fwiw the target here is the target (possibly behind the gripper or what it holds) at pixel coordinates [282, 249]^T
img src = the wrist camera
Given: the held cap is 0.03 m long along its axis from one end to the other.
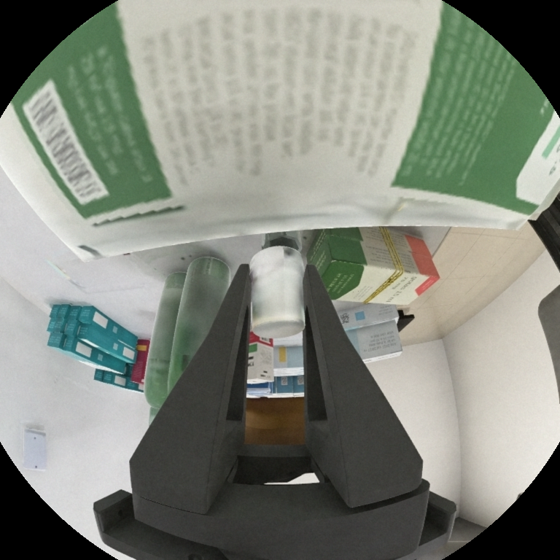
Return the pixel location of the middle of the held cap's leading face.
x=276, y=262
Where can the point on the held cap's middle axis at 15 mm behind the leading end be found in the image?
x=277, y=293
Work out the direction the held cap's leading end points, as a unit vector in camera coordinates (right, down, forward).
[-0.03, -0.83, 0.56]
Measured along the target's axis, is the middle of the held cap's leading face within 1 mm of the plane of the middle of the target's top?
No
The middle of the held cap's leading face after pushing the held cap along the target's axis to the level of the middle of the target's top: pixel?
x=275, y=249
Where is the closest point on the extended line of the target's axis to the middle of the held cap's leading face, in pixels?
x=282, y=261
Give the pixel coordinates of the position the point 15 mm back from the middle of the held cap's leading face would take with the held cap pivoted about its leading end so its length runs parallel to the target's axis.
x=276, y=294
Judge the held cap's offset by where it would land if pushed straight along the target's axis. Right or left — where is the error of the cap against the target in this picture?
Left
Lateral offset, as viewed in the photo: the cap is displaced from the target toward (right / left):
Left
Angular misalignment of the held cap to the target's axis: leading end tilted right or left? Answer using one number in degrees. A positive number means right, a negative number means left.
0
